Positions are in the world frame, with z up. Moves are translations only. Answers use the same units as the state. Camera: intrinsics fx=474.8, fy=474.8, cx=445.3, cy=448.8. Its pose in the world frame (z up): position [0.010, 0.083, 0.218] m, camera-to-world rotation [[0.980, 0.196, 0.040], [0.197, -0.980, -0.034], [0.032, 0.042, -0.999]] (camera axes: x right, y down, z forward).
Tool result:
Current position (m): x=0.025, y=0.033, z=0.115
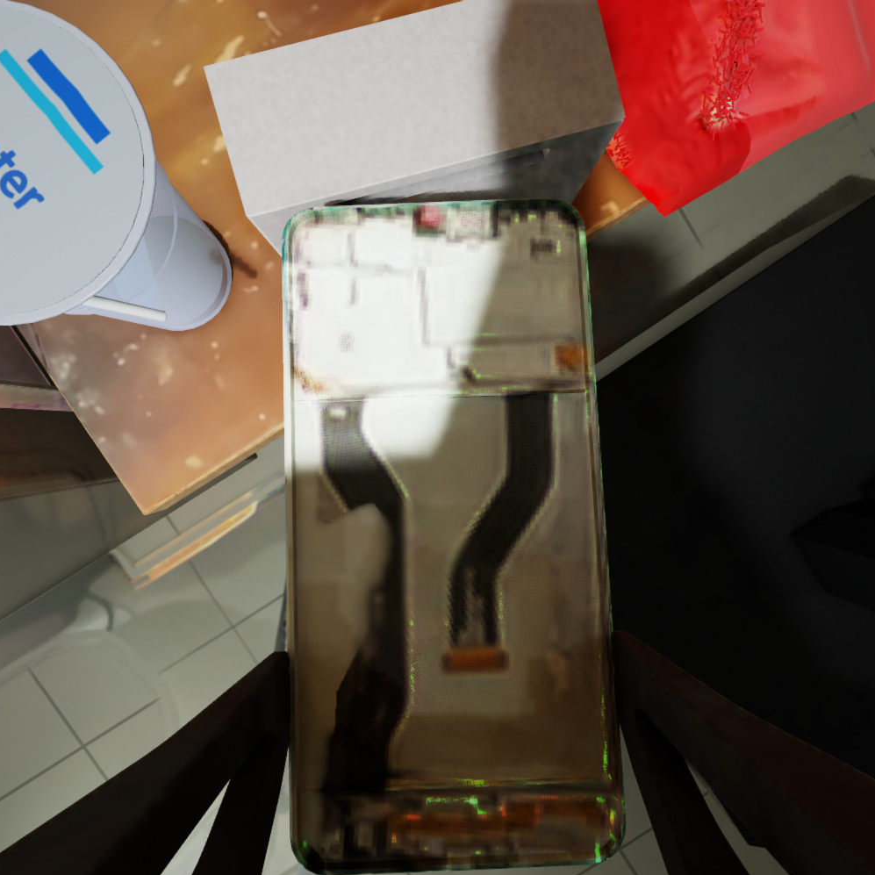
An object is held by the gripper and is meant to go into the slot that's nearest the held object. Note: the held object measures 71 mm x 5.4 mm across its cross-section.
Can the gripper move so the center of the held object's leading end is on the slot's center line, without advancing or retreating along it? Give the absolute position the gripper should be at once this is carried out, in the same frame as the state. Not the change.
x=0.027, y=0.034, z=0.093
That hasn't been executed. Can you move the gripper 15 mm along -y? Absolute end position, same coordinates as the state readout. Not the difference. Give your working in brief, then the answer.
Now at x=0.025, y=0.033, z=0.115
Move by x=0.000, y=-0.015, z=0.000
x: 0.025 + 0.000 = 0.025
y: 0.033 - 0.015 = 0.018
z: 0.115 + 0.000 = 0.115
Answer: x=0.025, y=0.018, z=0.115
